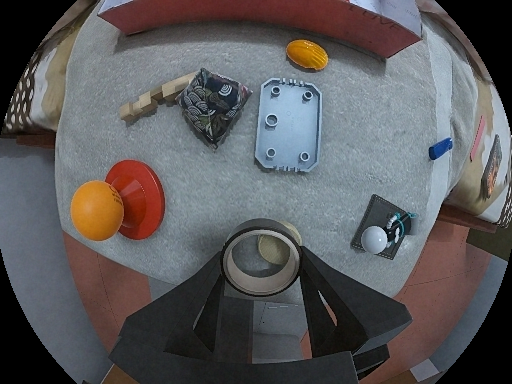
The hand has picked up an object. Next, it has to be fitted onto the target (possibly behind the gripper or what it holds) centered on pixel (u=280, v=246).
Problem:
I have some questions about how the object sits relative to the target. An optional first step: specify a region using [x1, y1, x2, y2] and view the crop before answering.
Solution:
[210, 200, 350, 340]
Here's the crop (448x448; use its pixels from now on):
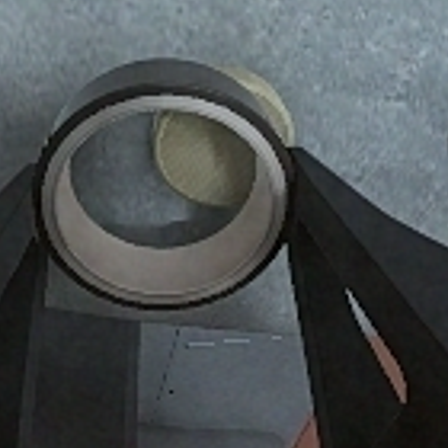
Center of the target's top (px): [225, 148]
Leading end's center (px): [163, 170]
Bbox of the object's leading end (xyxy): [46, 57, 279, 264]
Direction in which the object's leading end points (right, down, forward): [0.01, -0.11, 0.99]
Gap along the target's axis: 9.5 mm
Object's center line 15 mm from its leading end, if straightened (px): [164, 206]
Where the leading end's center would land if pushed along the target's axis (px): [162, 150]
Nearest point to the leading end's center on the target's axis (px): [230, 167]
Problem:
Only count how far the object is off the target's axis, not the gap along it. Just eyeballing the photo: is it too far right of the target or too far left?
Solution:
It's too far left.
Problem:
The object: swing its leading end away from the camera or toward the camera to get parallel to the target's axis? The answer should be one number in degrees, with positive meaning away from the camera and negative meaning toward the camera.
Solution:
-1
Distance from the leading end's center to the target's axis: 14.1 mm
